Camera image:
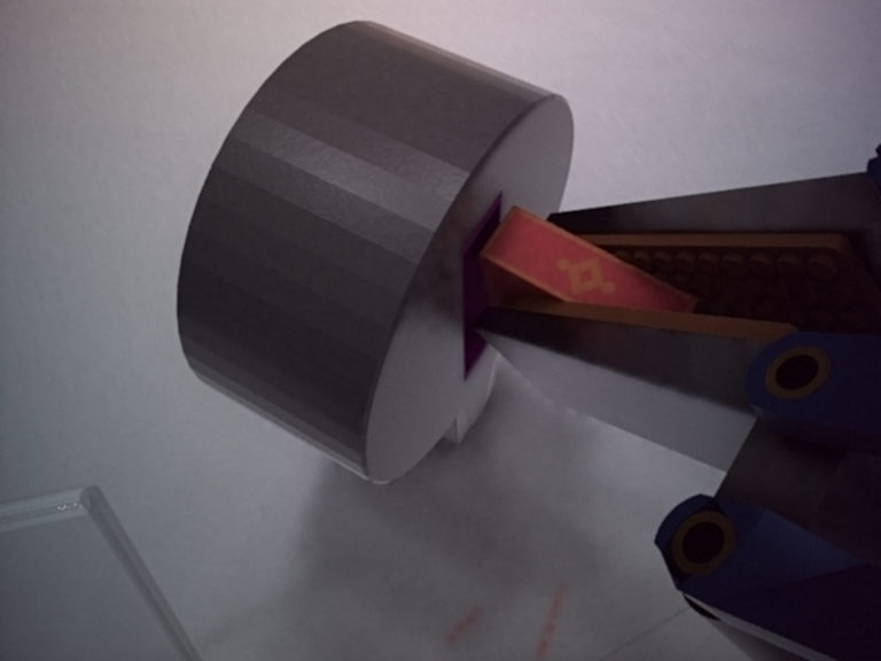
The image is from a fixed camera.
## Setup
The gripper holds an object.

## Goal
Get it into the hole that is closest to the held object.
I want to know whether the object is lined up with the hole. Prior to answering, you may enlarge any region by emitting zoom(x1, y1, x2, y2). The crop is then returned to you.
zoom(280, 110, 630, 460)
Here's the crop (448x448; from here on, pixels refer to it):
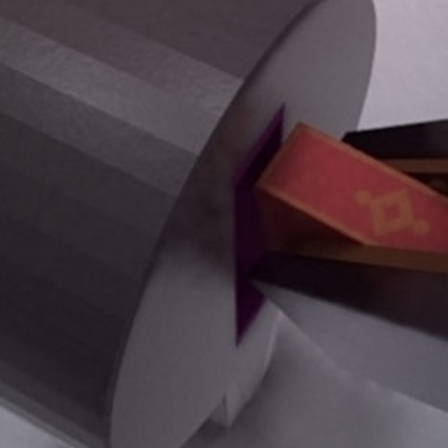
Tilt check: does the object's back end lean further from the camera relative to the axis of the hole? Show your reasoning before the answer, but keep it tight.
If it were straight, the object would be seen about 77° from end-on
It's seen about 75° from end-on
Its back end leans 77 - 75 = 2° nearer to the camera, so its leading end points further from the camera
Answer: No
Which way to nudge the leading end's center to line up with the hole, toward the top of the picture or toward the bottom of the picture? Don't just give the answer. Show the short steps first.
Leading end at [285, 226], hole at [256, 242]
Gap along the axis ≈ 3.3 mm
Pushed straight in, it lands at [265, 216]
Its miss has a component of 26.7 px toward the top of the picture
Scale that way ≈ 7.01 px/mm
Offset = 26.7 / 7.01 = 3.8 mm
Answer: Down
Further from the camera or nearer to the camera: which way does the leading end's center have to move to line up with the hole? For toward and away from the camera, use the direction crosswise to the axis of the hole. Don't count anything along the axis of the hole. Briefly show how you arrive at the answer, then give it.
Leading end at [285, 226], hole at [256, 242]
Gap along the axis ≈ 3.3 mm
Pushed straight in, it lands at [265, 216]
Its miss has a component of 3.9 px nearer to the camera
Scale that way ≈ 1.69 px/mm
Offset = 3.9 / 1.69 = 2.3 mm
Answer: Further
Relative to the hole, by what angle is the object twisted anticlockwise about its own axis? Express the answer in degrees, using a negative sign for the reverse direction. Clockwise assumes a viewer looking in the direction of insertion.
+8
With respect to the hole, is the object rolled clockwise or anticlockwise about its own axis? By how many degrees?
8° anticlockwise
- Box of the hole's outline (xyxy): [234, 118, 281, 339]
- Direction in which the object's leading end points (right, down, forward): [-0.82, -0.48, 0.31]
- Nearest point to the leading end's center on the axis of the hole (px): [277, 252]
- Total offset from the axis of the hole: 4.5 mm
